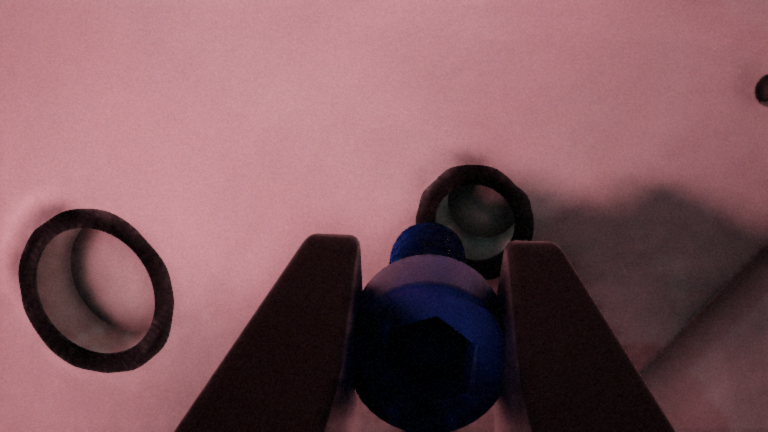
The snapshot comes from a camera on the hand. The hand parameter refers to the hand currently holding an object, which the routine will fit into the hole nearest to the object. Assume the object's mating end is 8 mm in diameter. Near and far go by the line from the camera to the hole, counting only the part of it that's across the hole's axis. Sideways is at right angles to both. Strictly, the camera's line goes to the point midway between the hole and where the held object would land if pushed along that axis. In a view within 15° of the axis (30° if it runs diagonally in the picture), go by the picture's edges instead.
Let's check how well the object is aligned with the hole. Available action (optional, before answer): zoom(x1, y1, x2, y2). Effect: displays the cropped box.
zoom(260, 90, 570, 400)
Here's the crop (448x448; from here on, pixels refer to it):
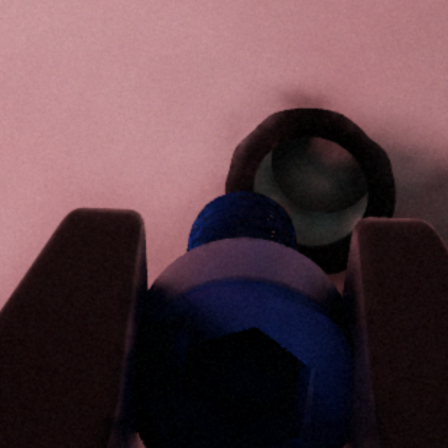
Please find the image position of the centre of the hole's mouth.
[309, 193]
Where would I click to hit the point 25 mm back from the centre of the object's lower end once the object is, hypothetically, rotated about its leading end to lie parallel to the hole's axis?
[166, 372]
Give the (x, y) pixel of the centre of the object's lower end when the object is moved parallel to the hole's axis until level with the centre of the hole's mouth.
[249, 229]
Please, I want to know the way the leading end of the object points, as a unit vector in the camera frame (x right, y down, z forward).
[0.05, -0.24, 0.97]
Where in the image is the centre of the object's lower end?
[242, 240]
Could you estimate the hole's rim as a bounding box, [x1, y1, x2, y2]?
[253, 136, 367, 247]
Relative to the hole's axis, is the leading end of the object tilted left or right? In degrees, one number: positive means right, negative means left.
-8.5
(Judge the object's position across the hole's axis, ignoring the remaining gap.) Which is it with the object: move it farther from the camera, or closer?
Move it closer to the camera, 4.9 mm.
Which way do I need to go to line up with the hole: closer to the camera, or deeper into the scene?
Closer to the camera.
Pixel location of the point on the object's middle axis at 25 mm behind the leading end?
[243, 371]
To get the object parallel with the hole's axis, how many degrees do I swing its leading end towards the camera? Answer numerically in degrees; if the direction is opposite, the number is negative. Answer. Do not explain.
4.8
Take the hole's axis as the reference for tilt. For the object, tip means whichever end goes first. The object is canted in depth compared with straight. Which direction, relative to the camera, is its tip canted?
Away from the camera
